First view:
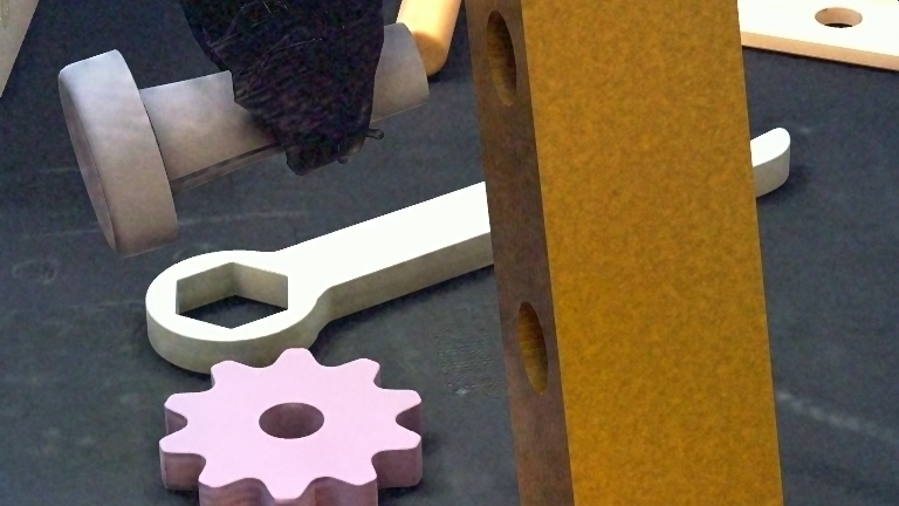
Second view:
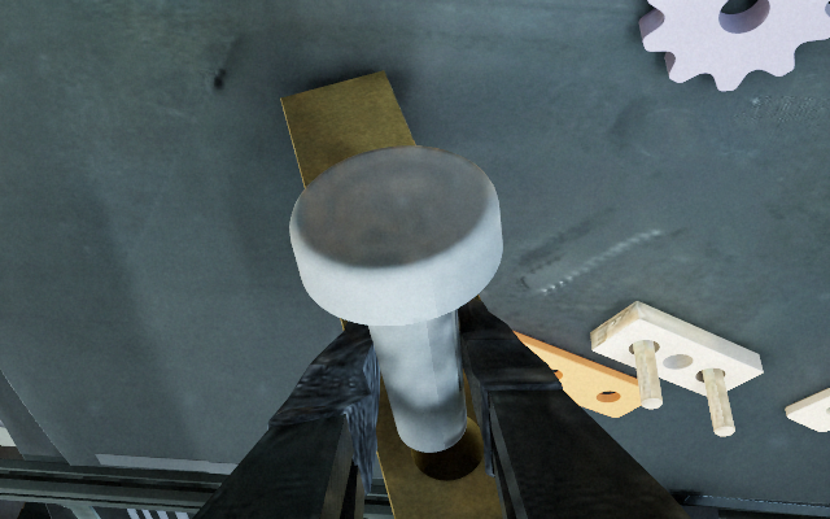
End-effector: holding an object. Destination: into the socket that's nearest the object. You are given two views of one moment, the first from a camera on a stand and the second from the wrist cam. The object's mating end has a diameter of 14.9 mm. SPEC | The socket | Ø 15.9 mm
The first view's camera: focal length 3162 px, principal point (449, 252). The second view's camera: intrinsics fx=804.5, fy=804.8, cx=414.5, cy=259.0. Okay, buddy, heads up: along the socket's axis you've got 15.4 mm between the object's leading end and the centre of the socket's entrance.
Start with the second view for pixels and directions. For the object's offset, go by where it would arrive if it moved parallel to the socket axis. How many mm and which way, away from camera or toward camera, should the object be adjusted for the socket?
2 mm away from the camera.
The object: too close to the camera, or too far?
Too close
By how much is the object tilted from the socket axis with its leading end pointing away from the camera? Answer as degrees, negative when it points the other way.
-9
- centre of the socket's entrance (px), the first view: (501, 58)
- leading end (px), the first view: (414, 62)
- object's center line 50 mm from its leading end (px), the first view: (121, 154)
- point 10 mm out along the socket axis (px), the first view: (443, 67)
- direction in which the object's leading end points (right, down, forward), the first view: [0.93, -0.30, 0.19]
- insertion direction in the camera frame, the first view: [0.95, -0.17, 0.25]
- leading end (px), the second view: (432, 423)
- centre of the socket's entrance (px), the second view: (447, 445)
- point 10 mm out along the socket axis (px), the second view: (443, 423)
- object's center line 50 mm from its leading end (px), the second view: (396, 231)
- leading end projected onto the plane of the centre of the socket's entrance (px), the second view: (438, 457)
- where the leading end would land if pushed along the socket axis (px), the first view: (504, 48)
